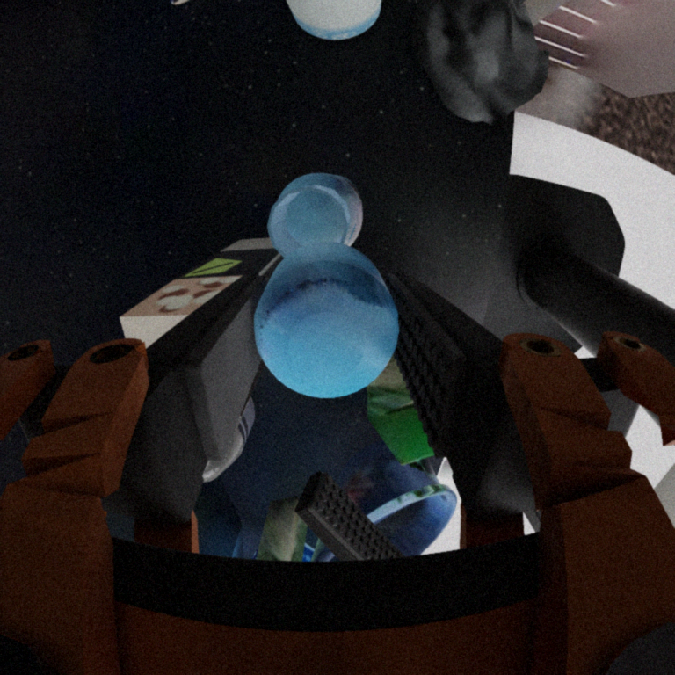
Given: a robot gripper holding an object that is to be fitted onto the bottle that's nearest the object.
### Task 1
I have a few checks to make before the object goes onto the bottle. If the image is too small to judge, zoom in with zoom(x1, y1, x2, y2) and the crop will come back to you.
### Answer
zoom(220, 120, 460, 360)
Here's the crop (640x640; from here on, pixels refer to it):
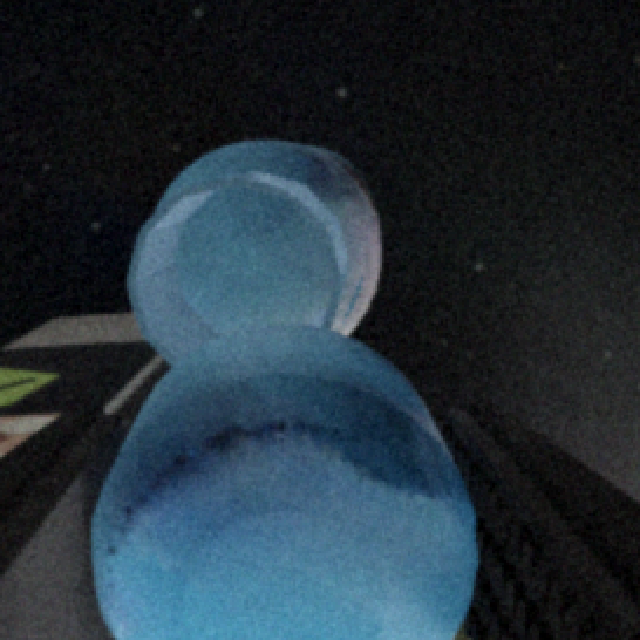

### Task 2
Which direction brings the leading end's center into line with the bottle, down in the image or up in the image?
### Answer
Up

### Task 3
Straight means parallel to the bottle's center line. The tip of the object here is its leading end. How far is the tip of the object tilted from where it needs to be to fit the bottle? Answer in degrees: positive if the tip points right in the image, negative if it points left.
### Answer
-5°

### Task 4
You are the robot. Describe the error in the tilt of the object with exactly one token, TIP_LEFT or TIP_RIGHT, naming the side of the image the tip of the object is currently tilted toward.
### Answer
TIP_LEFT

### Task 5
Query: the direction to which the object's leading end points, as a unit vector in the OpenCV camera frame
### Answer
[-0.03, -0.44, 0.90]

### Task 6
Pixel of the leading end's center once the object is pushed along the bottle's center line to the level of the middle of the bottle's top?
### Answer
[304, 407]

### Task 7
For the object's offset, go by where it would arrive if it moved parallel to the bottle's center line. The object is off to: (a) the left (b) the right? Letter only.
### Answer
b

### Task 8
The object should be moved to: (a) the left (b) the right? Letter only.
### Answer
a

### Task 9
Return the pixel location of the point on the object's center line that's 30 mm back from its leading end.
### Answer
[284, 593]

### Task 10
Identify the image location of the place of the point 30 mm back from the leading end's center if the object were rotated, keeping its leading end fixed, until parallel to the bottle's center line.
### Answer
[253, 594]

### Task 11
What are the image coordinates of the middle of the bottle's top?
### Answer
[232, 284]

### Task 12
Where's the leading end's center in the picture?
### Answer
[284, 480]
